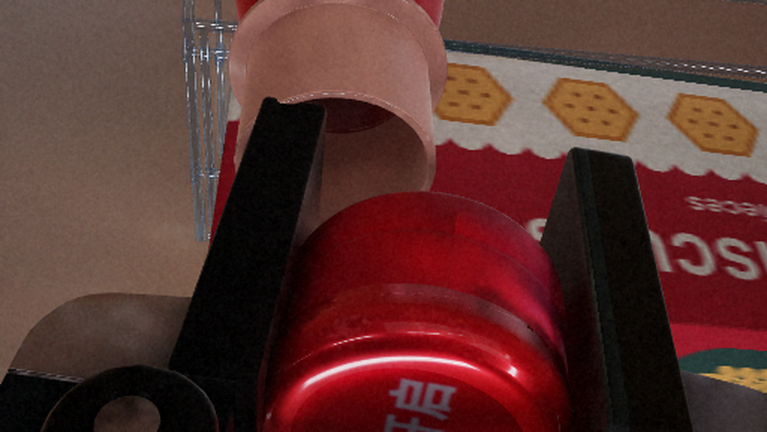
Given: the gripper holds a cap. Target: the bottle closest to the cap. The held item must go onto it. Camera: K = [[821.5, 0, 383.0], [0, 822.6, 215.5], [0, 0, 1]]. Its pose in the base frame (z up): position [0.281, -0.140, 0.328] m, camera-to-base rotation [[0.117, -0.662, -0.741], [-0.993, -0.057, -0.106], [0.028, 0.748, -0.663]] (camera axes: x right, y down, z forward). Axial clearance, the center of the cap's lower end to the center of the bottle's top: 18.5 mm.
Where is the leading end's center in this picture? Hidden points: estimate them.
(424, 301)

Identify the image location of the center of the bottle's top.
(336, 170)

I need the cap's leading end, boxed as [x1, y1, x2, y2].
[289, 187, 563, 396]

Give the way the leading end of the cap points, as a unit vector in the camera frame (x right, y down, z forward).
[0.11, -0.58, 0.81]

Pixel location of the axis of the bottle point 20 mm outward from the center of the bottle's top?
(333, 311)

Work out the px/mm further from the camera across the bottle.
6.0

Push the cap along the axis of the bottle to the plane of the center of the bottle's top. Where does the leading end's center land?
(414, 173)

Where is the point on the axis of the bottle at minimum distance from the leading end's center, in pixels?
(334, 299)

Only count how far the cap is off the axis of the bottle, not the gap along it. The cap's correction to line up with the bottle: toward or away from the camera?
Toward

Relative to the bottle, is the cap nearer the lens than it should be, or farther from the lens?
Farther

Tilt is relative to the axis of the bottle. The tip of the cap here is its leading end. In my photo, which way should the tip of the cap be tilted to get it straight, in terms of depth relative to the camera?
Toward the camera

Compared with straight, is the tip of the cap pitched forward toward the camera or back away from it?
The tip is pitched back away from the camera.

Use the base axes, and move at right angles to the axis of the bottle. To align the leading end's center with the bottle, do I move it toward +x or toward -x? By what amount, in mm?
-x, 0.4 mm

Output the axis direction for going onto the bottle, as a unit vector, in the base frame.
[0.00, 0.00, -1.00]

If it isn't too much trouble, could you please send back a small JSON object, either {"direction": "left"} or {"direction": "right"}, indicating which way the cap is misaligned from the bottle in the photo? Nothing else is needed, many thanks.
{"direction": "right"}

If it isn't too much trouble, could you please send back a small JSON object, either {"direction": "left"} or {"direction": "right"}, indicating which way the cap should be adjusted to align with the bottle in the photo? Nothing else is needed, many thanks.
{"direction": "left"}

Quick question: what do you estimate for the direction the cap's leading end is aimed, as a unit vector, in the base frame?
[-0.21, -0.16, -0.97]

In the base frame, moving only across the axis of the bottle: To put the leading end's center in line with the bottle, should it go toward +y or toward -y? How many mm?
+y, 9.2 mm

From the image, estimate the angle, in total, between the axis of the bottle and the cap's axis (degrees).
15 deg
